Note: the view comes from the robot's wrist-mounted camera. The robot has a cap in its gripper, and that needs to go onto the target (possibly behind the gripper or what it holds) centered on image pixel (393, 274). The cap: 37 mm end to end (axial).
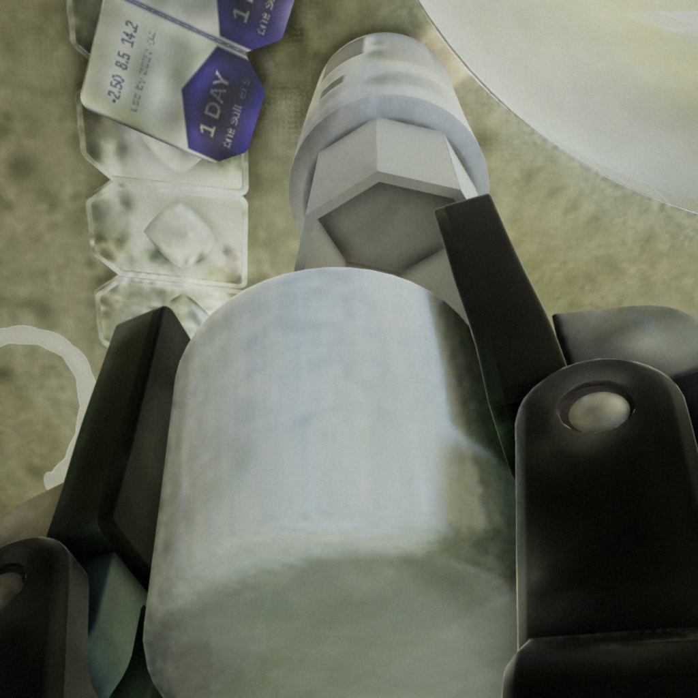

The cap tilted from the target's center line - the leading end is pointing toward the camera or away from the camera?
toward

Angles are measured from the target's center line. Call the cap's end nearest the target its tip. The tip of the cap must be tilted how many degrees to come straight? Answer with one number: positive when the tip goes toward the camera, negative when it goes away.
-9°

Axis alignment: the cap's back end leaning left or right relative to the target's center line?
right

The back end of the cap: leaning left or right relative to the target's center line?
right

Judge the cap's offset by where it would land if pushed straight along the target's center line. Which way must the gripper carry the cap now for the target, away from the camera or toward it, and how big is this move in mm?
Toward the camera, 3 mm.

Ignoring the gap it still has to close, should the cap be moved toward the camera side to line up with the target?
Yes

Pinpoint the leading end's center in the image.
(331,386)

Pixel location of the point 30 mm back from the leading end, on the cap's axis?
(343,604)

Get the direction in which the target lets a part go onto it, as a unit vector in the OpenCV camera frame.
[0.02, -0.47, 0.88]

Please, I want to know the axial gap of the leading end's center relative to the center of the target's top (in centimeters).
2.7 cm

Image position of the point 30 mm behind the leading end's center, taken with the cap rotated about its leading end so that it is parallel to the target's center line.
(316,567)

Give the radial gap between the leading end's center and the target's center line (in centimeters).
0.8 cm
